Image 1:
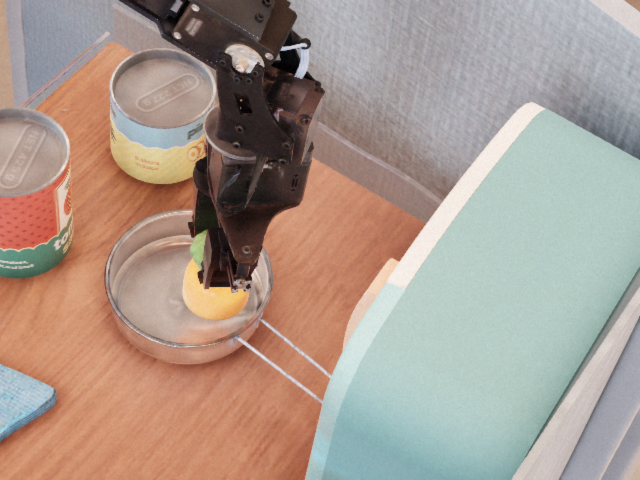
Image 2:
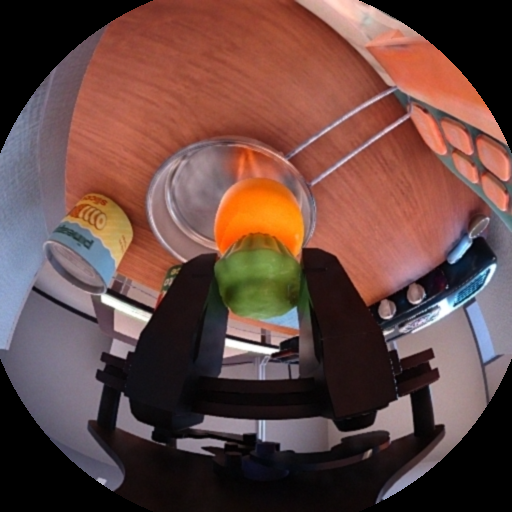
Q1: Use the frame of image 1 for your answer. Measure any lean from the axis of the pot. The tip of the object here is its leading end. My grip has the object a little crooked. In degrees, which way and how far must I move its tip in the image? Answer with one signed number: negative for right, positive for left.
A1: -1.9°
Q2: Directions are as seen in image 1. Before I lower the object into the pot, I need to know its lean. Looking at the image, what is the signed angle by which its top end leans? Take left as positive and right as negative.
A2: -1.9°
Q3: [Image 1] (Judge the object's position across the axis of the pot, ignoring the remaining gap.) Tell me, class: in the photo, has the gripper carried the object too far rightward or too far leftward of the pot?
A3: It has carried it too far rightward.
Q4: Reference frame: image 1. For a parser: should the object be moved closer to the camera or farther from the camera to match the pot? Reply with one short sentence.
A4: It should be moved farther from the camera.
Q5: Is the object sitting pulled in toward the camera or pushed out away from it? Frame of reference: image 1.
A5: Pulled in toward the camera, 16.0 mm.
